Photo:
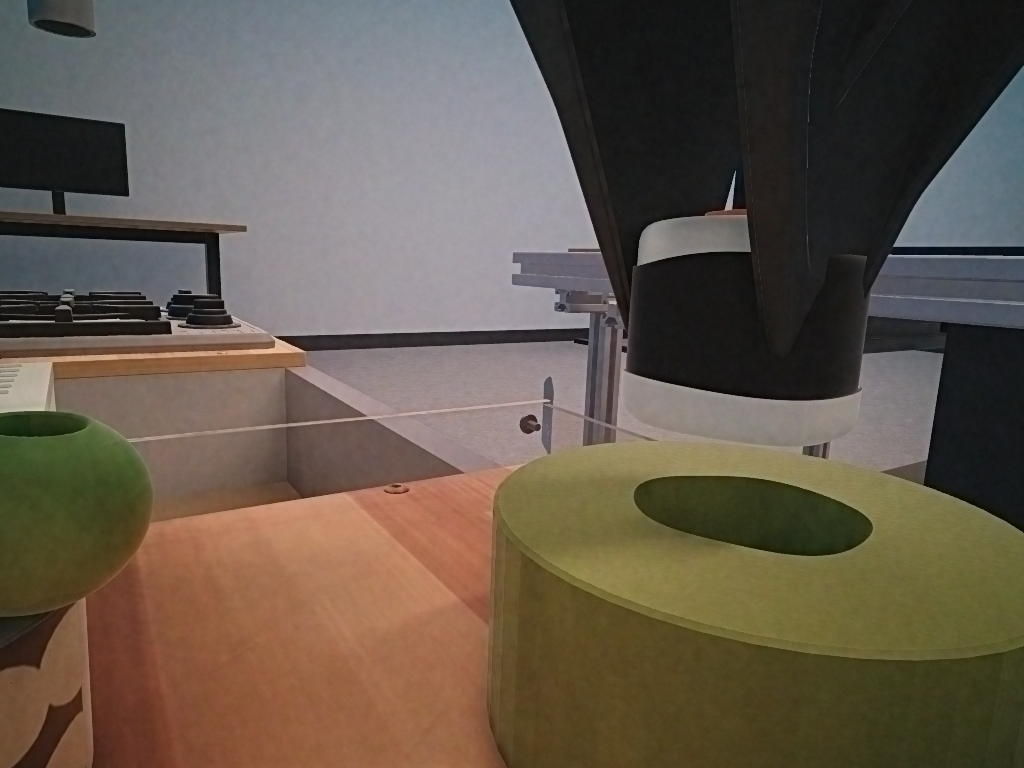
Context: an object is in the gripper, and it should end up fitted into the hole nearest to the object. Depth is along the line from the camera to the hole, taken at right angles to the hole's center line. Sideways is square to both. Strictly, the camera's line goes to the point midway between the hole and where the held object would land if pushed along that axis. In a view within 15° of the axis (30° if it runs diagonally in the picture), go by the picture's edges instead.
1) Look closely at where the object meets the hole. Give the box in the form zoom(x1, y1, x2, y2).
zoom(520, 200, 1000, 680)
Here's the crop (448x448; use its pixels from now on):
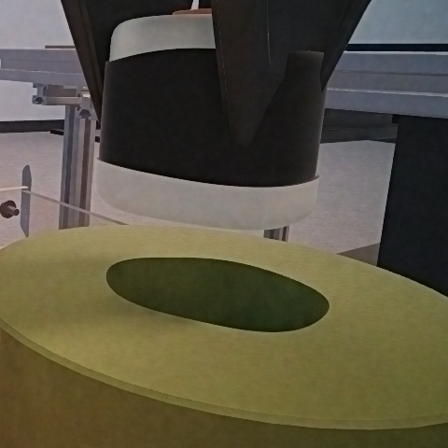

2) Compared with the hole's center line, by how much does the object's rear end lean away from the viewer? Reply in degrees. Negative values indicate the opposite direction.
0

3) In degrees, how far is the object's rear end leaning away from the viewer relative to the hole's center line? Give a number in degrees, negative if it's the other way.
0

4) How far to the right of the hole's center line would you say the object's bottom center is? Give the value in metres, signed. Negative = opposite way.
-0.0036

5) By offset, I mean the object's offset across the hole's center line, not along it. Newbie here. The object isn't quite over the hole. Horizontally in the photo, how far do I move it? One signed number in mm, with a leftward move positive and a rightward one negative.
-3.6 mm

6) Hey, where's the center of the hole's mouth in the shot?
[212, 286]

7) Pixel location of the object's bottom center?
[197, 205]

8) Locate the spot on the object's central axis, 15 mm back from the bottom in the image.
[206, 118]

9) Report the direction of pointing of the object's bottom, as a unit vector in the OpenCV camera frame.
[-0.04, 0.98, 0.18]

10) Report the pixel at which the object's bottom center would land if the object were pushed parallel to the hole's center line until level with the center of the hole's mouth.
[190, 285]
